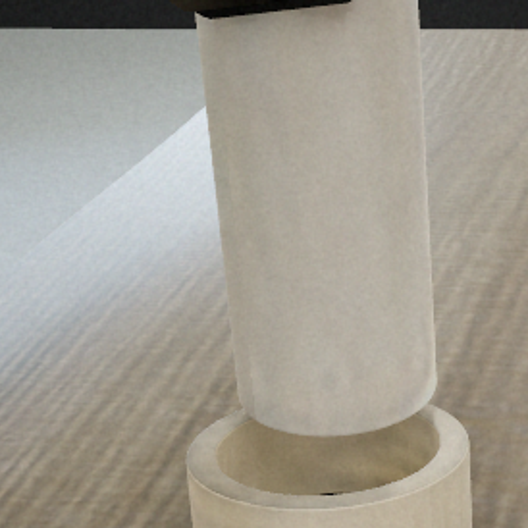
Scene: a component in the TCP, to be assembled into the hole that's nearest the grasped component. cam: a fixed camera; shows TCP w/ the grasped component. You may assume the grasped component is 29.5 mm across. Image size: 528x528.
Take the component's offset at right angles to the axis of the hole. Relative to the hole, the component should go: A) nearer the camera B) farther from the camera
A

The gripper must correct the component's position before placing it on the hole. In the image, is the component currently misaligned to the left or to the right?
To the right

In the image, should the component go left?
Yes

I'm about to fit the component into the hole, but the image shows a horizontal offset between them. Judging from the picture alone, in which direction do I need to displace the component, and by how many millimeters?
Left, 2.0 mm.

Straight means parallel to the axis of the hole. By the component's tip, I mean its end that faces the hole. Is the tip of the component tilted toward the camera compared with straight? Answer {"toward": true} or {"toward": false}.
{"toward": false}

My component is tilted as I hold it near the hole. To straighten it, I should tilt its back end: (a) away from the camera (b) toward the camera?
a
